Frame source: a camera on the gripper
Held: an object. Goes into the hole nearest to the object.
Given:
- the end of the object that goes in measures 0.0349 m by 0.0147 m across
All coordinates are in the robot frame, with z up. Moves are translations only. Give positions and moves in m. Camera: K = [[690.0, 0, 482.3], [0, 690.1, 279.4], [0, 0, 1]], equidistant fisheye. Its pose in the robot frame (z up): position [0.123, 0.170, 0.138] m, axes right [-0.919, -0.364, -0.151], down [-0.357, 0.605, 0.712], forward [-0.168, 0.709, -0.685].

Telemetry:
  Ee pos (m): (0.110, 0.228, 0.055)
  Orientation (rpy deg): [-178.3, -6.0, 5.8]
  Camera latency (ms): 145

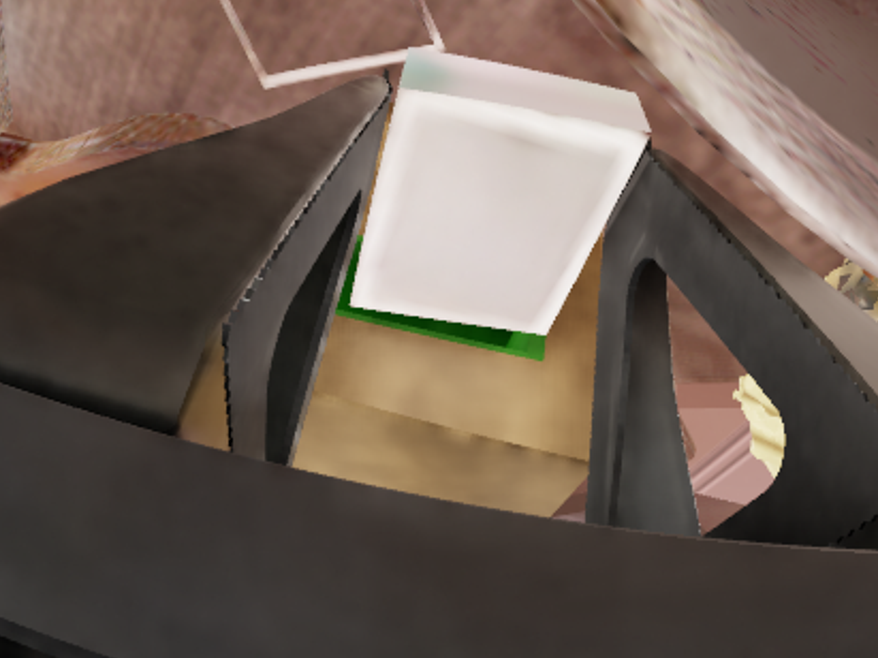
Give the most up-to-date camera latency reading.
145 ms
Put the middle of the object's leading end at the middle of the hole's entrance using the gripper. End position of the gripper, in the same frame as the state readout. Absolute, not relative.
(0.113, 0.230, 0.055)
